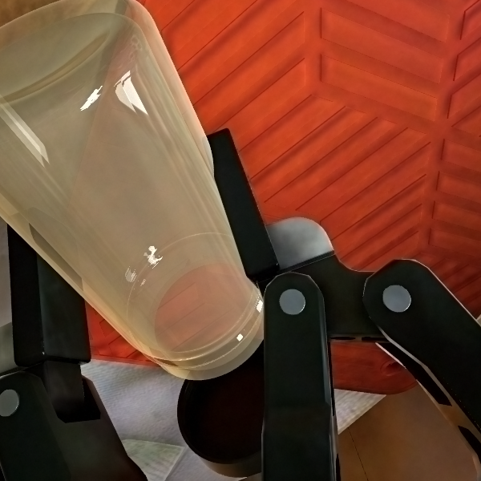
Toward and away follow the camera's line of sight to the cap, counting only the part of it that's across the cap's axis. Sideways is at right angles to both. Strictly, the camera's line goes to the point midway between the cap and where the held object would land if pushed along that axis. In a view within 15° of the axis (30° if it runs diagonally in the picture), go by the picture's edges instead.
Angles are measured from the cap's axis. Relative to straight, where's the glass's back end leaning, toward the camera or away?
It's leaning toward the camera.
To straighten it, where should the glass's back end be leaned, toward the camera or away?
It should be leaned away from the camera.
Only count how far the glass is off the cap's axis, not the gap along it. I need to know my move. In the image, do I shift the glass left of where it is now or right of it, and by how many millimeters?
Left of it, 6.2 mm
